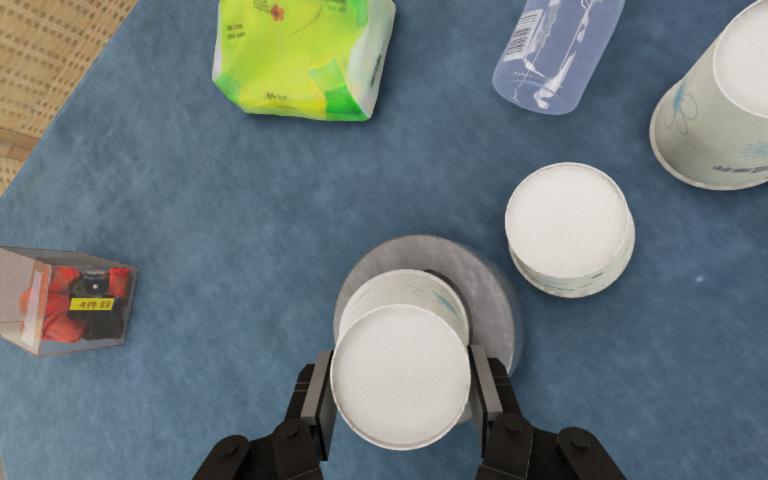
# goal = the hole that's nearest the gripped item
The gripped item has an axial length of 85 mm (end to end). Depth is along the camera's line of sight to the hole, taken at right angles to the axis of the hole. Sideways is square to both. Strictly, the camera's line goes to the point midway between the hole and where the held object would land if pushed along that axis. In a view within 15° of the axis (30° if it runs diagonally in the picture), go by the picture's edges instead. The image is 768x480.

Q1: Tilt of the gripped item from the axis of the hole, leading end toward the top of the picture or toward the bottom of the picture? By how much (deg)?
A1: 9.4° up
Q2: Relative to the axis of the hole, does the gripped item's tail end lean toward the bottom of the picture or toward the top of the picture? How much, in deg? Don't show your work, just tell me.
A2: 9.4° down
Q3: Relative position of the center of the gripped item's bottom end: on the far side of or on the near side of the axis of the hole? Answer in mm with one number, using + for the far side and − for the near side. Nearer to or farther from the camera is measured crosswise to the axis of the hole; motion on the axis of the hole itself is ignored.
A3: -1
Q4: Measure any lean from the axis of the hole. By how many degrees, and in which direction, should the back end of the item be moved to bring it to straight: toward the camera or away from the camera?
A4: 19.7°, away from the camera
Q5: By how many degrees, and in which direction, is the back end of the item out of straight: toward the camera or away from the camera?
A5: 19.7°, toward the camera
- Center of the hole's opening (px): (414, 330)
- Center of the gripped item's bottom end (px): (405, 335)
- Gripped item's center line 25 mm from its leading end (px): (404, 344)
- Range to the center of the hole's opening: 26.2 cm
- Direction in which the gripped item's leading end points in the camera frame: [0.06, 0.05, 1.00]
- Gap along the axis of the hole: 18 mm
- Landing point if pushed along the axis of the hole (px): (416, 332)
